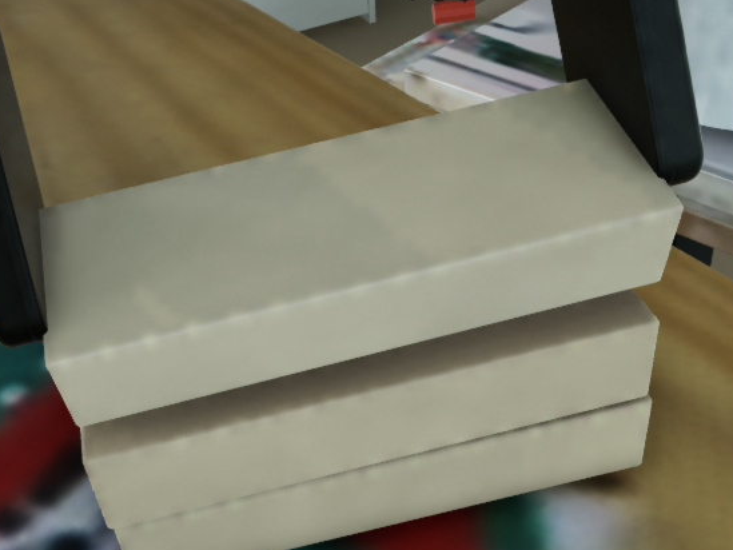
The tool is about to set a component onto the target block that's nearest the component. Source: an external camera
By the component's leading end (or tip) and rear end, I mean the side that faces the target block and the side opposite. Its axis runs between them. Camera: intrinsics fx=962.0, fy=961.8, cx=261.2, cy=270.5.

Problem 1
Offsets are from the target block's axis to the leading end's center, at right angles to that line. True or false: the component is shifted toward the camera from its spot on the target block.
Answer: False
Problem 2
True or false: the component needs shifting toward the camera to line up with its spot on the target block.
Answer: True
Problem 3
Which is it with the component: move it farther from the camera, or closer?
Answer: Move it closer to the camera, 2.4 mm.
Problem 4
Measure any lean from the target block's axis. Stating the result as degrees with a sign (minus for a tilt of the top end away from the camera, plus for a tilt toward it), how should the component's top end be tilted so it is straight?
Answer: -12°
